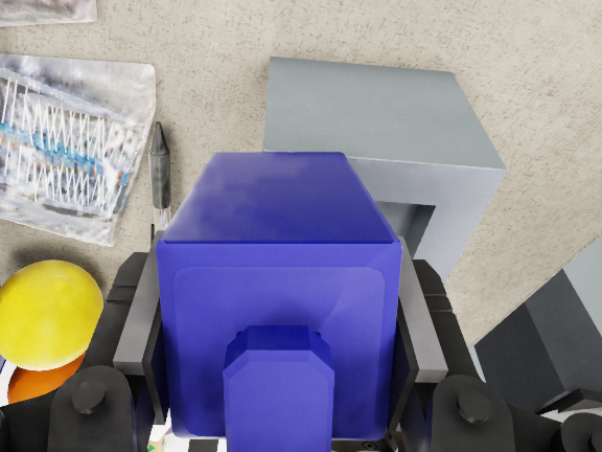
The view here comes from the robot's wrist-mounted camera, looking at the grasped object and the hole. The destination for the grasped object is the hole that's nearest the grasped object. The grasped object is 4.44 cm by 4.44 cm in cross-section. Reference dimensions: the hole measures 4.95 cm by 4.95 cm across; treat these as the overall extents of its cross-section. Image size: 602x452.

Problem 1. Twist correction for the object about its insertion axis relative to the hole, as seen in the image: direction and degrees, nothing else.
clockwise 5°
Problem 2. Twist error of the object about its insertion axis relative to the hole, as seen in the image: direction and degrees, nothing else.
counterclockwise 5°
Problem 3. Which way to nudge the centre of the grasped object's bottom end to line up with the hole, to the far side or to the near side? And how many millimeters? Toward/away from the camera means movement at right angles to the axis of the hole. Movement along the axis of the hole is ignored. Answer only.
far side, 36.0 mm
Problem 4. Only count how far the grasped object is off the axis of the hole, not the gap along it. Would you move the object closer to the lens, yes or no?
No
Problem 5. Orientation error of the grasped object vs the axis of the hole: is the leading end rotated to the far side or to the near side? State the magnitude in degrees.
far side, 24°
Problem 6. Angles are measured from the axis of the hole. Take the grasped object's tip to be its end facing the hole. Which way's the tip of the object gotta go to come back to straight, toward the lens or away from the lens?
Toward
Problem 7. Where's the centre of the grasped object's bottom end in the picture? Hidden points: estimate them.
[278, 213]
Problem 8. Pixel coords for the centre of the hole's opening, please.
[360, 243]
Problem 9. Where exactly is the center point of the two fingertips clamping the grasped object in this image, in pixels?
[278, 273]
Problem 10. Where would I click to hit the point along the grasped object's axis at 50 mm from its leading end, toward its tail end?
[278, 280]
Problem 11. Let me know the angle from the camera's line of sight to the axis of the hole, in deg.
48°
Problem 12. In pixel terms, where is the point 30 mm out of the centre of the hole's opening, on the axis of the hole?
[369, 302]
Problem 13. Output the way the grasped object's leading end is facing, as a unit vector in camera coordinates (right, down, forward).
[0.02, -0.31, 0.95]
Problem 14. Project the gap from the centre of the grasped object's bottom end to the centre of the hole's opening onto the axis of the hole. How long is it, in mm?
16.1 mm
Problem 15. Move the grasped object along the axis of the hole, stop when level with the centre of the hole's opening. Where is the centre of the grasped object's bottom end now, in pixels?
[278, 184]
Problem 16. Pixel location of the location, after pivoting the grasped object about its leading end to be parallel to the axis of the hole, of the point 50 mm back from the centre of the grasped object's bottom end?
[275, 341]
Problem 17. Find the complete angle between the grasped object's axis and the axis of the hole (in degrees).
24°
